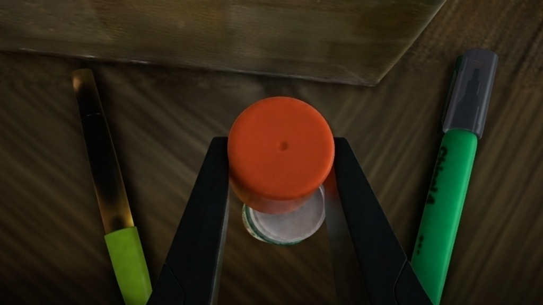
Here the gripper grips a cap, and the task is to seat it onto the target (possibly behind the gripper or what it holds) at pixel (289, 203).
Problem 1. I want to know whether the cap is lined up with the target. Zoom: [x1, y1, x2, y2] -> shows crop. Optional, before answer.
[160, 70, 390, 300]
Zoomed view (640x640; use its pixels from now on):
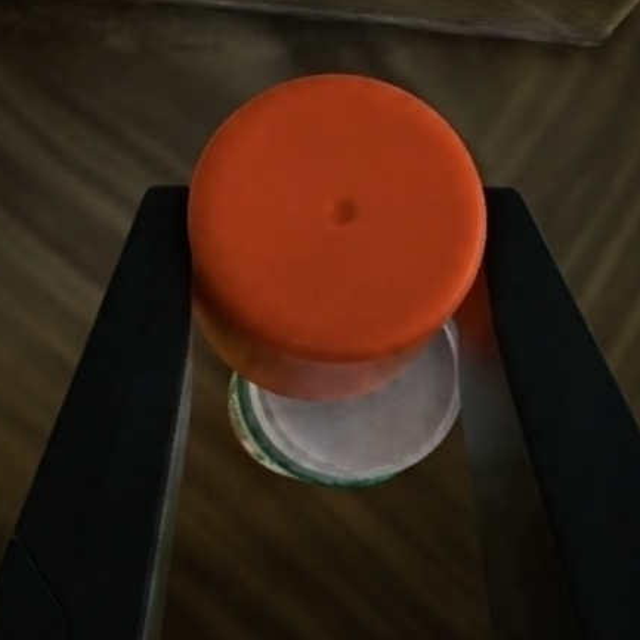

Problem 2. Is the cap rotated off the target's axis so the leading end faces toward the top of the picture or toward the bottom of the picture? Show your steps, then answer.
Leading end at (319, 273)
20 mm back along its center line: (336, 220)
If it were straight, that would be at (337, 244)
The difference has a component of 24.6 px toward the top of the picture
At about 11.48 px/mm, that's 24.6 / 11.48 = 2.1 mm
Its tail end leans asin(2.1 / 20) = 6° that way, so its leading end points toward the bottom of the picture
Answer: down

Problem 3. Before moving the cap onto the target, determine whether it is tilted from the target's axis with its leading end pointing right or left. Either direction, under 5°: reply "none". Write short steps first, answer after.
Leading end at (319, 273)
20 mm back along its center line: (336, 220)
If it were straight, that would be at (337, 244)
The difference has a component of 0.4 px left
At about 11.62 px/mm, that's 0.4 / 11.62 = 0.0 mm
Its tail end leans asin(0.0 / 20) = 0° that way
Answer: none

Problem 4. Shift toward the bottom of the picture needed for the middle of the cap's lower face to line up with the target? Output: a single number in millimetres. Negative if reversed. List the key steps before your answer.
Leading end at (319, 273), target at (361, 370)
Gap along the axis ≈ 13.7 mm
Pushed straight on, it lands at (309, 288)
Its miss has a component of 82.2 px toward the top of the picture
Scale that way ≈ 9.21 px/mm
Offset = 82.2 / 9.21 = 8.9 mm
Answer: 8.9

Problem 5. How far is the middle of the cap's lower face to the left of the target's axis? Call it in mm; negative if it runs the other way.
5.6

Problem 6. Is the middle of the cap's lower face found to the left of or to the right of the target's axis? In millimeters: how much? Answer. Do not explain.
left, 5.6 mm

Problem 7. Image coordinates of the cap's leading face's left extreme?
(188, 271)

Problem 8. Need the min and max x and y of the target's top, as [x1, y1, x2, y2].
[254, 265, 466, 478]

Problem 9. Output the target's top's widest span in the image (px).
213 px

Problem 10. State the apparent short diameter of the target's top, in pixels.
209 px

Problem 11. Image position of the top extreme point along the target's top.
(360, 264)

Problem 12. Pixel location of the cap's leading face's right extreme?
(448, 274)

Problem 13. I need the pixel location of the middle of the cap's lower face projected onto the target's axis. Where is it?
(376, 363)
